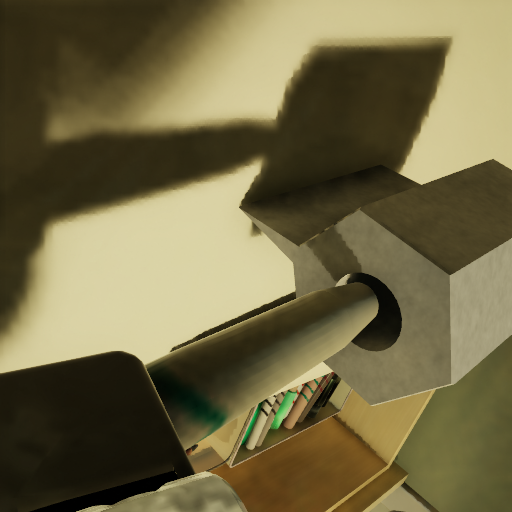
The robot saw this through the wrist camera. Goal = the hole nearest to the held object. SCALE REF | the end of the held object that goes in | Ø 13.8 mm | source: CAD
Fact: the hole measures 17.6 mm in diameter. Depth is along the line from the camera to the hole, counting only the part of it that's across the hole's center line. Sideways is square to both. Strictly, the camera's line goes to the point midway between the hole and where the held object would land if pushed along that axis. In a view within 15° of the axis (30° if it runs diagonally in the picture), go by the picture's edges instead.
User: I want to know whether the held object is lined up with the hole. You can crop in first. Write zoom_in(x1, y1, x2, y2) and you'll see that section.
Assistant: zoom_in(210, 160, 470, 420)
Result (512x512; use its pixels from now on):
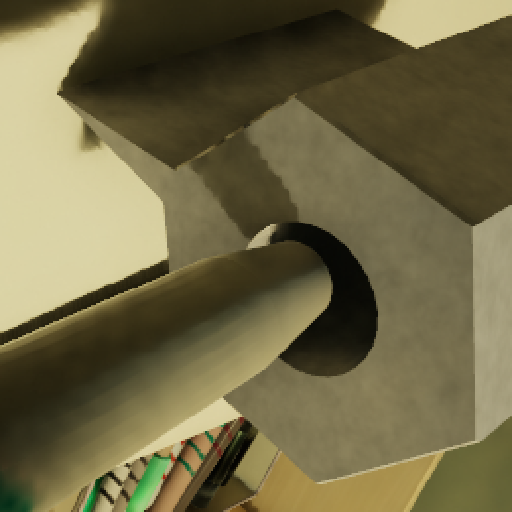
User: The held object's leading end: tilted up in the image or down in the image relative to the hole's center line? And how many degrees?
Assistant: Down, 1°
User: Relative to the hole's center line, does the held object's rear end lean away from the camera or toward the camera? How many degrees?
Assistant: Away, 1°
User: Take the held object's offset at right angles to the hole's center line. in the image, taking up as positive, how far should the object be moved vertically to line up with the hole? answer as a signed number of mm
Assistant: -2.3 mm
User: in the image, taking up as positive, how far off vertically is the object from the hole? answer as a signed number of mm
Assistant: +2.3 mm
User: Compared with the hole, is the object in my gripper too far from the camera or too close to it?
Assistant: It's too close to the camera.
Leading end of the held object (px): [299, 278]
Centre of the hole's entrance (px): [305, 299]
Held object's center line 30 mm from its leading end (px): [101, 384]
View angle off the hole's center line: 41°
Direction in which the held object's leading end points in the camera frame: [0.70, -0.26, 0.66]
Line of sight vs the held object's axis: 41°
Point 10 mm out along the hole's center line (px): [250, 332]
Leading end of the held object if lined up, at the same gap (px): [296, 305]
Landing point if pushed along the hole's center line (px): [309, 273]
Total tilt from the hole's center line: 1°
